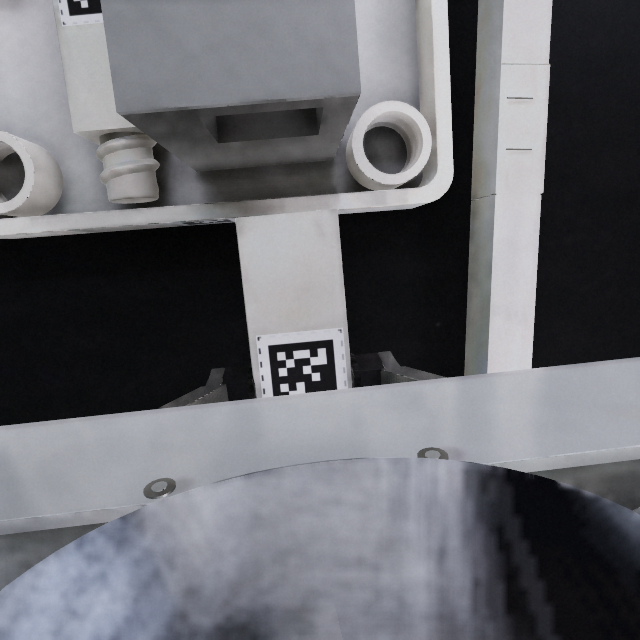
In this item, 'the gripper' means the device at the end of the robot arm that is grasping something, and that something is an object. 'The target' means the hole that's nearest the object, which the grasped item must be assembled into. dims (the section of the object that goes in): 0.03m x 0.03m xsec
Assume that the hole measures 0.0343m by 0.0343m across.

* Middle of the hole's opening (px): (265, 127)
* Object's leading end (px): (287, 217)
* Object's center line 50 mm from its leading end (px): (302, 369)
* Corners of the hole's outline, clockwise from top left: (198, 117), (323, 107), (318, 134), (218, 143)
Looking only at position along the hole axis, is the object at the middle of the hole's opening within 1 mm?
No
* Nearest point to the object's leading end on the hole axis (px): (274, 217)
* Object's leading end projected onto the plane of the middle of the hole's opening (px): (278, 127)
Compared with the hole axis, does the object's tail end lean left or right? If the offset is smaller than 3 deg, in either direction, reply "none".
none
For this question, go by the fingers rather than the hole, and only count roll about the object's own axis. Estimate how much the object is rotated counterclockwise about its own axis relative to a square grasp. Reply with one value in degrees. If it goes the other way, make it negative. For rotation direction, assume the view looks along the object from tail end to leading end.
1
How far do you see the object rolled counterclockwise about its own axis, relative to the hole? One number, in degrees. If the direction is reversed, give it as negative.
0
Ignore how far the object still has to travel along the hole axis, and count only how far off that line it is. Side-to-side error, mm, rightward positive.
4.1 mm
